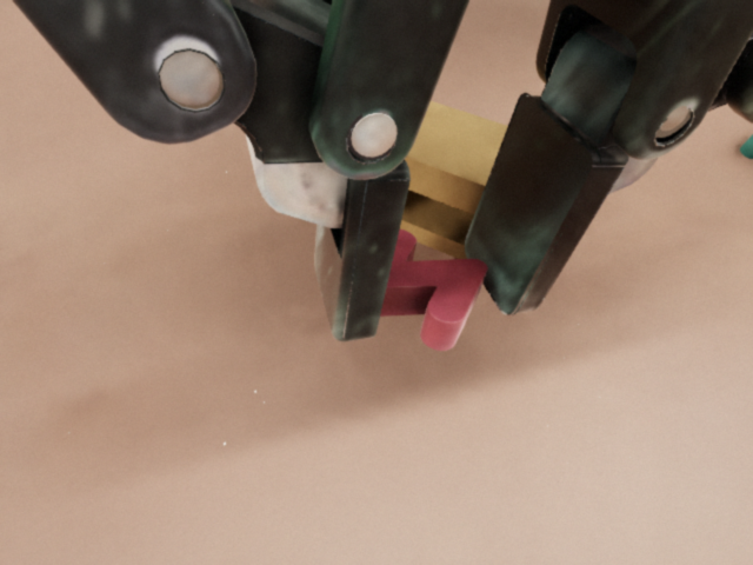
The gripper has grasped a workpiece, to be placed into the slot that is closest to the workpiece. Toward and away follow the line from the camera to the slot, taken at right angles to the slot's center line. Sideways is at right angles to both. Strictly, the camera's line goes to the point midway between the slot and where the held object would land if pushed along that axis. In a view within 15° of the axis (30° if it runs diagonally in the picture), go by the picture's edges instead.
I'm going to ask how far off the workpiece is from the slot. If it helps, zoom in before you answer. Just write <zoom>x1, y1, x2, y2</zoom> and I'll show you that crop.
<zoom>340, 150, 610, 420</zoom>
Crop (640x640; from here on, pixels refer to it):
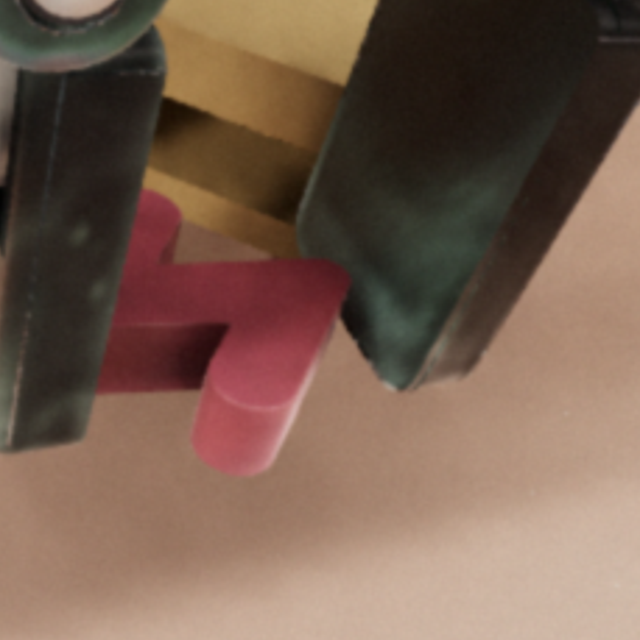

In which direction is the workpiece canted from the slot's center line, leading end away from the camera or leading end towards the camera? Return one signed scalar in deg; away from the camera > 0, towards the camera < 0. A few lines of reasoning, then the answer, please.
If it were straight, the workpiece would be seen about 42° from end-on
It's seen about 39° from end-on
Its tail end leans 42 - 39 = 3° towards the camera, so its leading end points away from the camera
=> 3

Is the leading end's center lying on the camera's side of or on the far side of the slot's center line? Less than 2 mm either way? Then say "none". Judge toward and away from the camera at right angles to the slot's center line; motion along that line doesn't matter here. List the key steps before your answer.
Leading end at [228, 254], slot at [229, 161]
Gap along the axis ≈ 11.0 mm
Pushed straight in, it lands at [267, 194]
Its miss has a component of 6.4 px away from the camera
Scale that way ≈ 7.83 px/mm
Offset = 6.4 / 7.83 = 0.8 mm
=> none

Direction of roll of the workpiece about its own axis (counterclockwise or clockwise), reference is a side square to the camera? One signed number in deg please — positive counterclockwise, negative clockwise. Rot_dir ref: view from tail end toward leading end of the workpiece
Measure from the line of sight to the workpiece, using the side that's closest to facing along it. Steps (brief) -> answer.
Across its leading end, its midline runs from [121, 214] to [340, 296]
Square to the camera, that would run from [128, 193] to [329, 316]
So it's rolled about 14° counterclockwise
=> 14

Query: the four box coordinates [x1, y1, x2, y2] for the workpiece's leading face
[116, 179, 353, 328]

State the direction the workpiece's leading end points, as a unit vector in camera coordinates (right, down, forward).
[0.42, -0.57, 0.70]

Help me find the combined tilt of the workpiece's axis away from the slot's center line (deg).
3 degrees
